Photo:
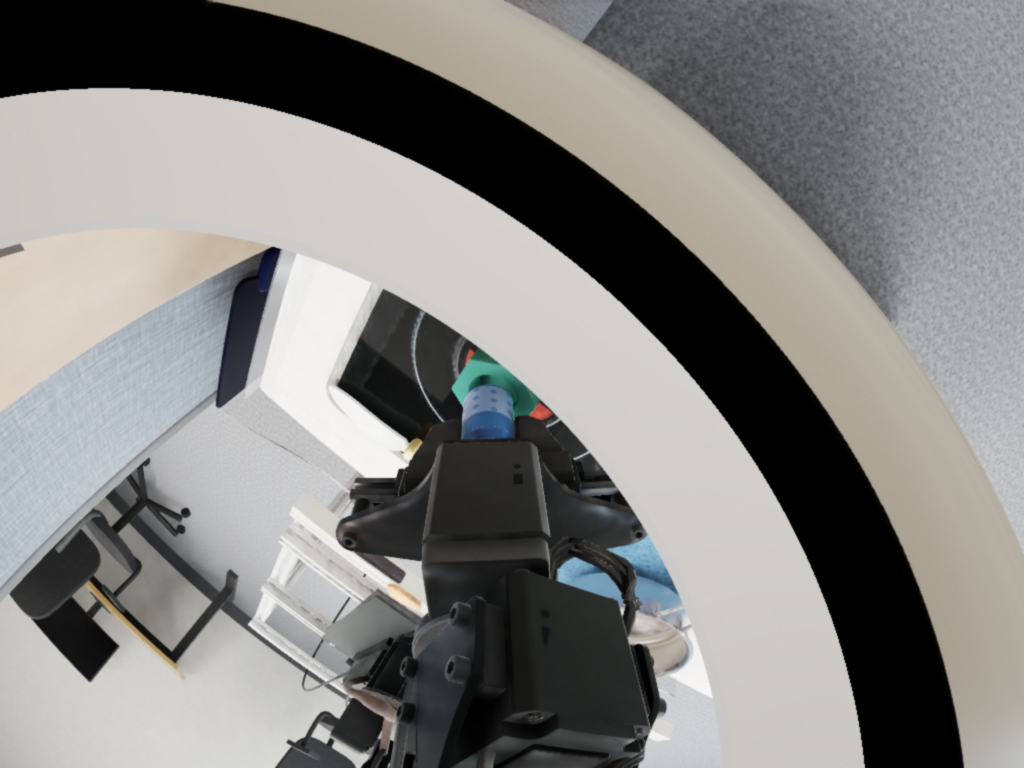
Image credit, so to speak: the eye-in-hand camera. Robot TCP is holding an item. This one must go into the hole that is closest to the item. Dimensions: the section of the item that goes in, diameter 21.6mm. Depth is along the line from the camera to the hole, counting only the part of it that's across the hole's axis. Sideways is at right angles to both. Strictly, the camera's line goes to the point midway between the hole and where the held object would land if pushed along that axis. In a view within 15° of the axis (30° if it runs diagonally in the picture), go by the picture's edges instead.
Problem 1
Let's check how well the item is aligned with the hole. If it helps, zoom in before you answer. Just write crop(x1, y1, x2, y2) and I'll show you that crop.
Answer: crop(430, 370, 540, 480)
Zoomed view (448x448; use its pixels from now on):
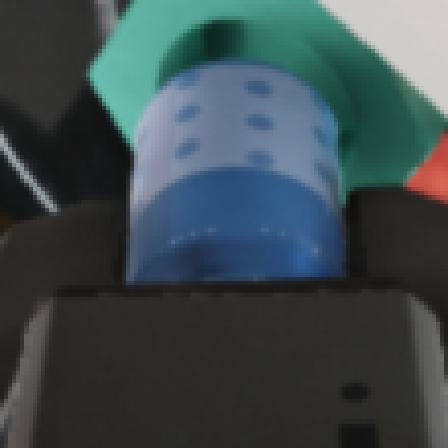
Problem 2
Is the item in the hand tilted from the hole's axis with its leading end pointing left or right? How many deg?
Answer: Left, 19.3°
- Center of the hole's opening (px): (255, 111)
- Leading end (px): (237, 137)
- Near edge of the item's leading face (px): (280, 61)
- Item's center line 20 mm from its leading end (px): (237, 256)
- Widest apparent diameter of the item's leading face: 200 px
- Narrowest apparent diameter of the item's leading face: 161 px
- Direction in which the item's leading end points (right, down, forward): [-0.04, -0.56, 0.83]
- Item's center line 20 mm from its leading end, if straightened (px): (163, 246)
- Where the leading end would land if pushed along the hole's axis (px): (253, 113)
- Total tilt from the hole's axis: 21.6°
